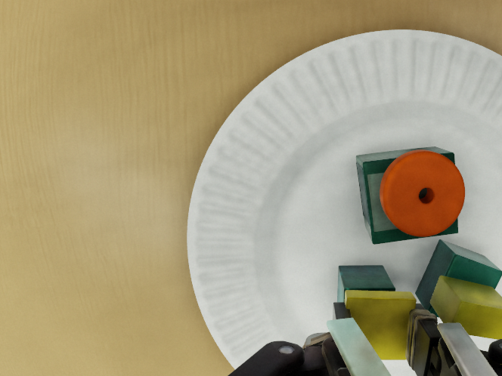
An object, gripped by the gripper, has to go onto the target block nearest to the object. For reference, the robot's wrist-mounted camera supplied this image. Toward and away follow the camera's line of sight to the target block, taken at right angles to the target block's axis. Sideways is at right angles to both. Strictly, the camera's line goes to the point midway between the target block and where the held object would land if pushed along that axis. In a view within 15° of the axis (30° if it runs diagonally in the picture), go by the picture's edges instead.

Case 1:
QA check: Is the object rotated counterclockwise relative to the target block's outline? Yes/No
No
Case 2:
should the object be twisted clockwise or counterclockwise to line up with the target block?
counterclockwise
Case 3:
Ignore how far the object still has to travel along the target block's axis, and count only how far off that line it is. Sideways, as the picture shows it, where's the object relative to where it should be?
Too far right
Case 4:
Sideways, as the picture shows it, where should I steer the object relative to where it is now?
Further left
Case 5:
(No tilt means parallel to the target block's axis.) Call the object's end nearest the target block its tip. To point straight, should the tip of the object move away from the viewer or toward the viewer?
toward
